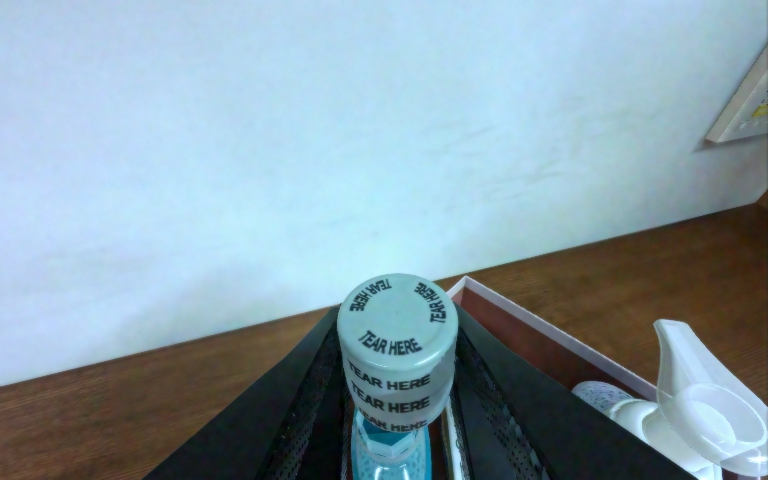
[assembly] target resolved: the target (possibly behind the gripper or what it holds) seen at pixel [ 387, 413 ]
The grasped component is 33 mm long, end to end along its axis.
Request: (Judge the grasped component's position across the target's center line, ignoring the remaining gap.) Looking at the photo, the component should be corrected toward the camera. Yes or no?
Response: No

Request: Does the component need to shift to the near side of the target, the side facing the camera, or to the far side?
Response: far

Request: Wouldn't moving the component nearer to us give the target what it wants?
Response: No

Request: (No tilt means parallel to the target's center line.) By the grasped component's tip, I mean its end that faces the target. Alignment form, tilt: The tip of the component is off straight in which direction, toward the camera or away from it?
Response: The tip is off straight by 4.2° toward the camera.

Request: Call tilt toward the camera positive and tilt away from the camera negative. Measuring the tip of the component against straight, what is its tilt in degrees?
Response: +4.2°

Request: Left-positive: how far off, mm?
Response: -5.4 mm

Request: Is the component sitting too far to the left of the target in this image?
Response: No
